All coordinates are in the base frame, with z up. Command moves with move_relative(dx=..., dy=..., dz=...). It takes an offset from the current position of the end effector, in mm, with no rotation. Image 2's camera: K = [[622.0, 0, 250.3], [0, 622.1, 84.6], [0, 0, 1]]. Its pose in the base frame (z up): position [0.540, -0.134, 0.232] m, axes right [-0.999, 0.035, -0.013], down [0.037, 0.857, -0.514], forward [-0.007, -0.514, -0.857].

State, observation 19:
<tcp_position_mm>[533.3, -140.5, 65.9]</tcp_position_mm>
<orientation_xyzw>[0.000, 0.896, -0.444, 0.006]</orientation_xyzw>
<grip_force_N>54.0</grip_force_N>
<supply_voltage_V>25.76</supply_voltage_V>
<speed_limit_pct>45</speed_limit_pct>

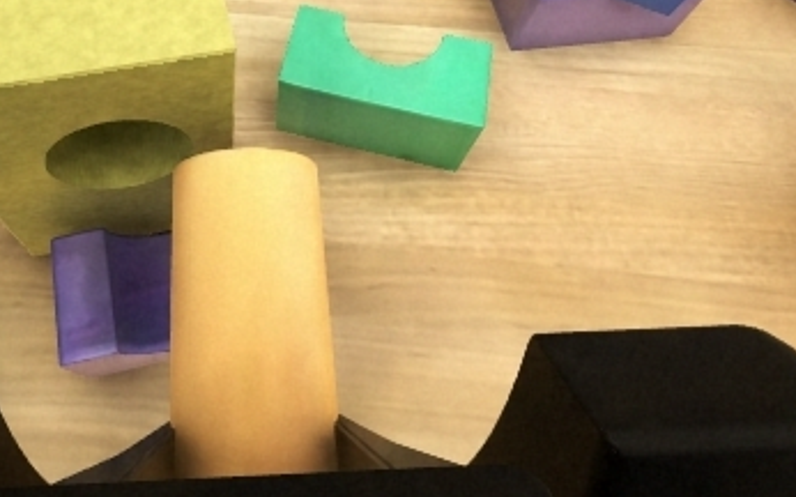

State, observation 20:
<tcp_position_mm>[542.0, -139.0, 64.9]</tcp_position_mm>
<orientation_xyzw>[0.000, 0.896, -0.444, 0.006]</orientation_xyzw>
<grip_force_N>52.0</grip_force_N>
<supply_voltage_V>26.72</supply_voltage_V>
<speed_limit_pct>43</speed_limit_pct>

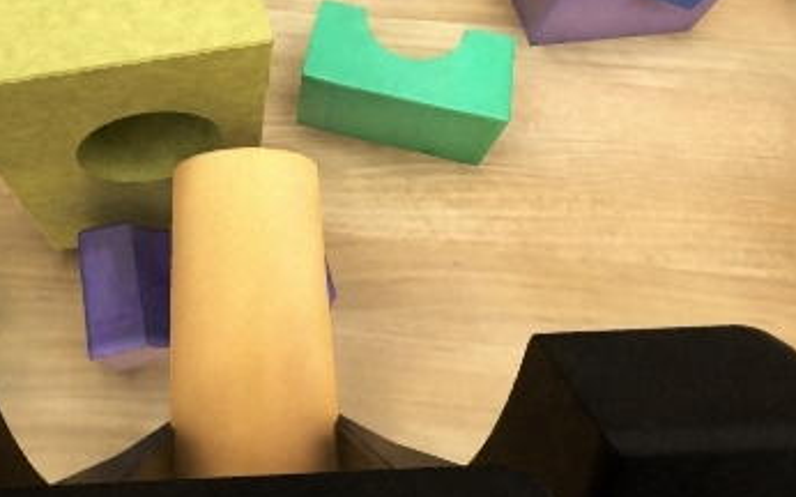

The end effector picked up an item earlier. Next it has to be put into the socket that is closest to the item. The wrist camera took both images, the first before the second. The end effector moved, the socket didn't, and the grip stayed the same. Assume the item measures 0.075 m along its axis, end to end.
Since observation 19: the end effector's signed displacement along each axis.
[8.7, 1.5, -1.0]
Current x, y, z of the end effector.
[542.0, -139.0, 64.9]
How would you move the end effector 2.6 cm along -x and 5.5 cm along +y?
move_relative(dx=-26.0, dy=55.0, dz=0.0)
